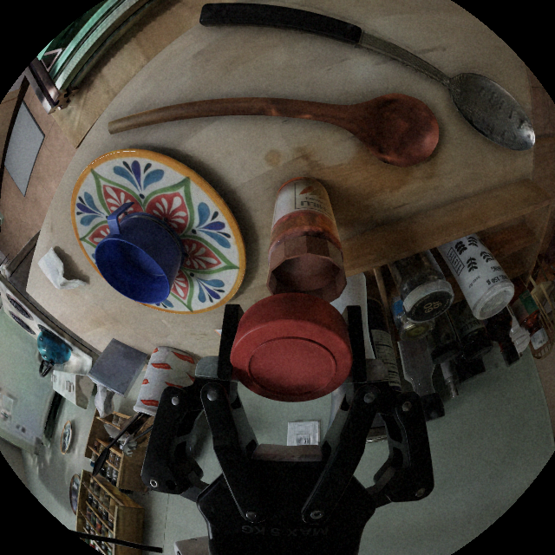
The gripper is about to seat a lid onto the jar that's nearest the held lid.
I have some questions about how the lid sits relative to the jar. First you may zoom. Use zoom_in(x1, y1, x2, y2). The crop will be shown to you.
zoom_in(160, 180, 400, 420)
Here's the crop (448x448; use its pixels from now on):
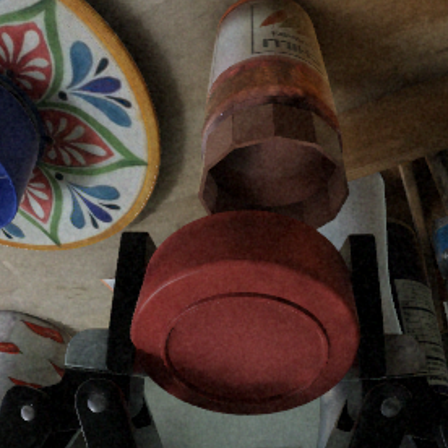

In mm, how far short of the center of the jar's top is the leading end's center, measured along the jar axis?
39 mm

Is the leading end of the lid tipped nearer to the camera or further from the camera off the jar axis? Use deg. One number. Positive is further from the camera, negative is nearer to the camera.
+20

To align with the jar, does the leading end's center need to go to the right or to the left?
right

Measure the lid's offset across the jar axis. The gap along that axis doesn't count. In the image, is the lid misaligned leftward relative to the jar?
Yes

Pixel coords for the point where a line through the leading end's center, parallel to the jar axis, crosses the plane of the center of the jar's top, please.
(248,195)

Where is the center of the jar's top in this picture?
(274,195)

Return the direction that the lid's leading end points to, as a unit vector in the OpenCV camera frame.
[0.08, -0.43, 0.90]

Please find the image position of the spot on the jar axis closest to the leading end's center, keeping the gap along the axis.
(277,300)

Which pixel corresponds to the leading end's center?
(247,300)

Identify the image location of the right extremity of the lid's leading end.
(350,297)

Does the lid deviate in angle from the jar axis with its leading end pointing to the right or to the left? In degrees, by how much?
0°

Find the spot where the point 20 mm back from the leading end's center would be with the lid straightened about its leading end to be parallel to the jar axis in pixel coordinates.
(245,370)
